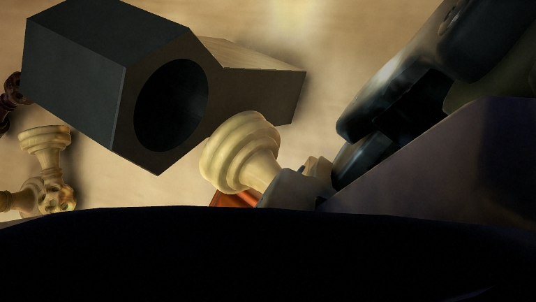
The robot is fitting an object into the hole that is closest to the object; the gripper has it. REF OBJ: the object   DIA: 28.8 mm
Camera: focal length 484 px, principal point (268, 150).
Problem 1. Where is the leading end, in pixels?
(233, 146)
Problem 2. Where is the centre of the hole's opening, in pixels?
(173, 106)
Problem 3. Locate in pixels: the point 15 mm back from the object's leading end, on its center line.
(262, 172)
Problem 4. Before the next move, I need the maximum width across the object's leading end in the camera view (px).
85 px
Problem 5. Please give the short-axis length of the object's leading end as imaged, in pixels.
46 px
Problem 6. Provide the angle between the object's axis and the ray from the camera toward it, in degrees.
57°
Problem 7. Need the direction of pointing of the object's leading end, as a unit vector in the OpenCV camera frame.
[-0.66, -0.57, 0.49]
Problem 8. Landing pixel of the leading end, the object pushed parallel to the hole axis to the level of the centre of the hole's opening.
(202, 129)
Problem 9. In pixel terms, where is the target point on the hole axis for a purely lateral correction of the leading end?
(206, 123)
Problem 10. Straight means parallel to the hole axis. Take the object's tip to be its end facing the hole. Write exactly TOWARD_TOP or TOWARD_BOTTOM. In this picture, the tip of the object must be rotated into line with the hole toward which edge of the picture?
TOWARD_BOTTOM
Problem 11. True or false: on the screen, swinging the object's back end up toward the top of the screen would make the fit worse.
False
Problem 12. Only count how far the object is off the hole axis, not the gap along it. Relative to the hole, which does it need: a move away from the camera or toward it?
toward
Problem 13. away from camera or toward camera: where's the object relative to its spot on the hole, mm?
away from camera, 19 mm
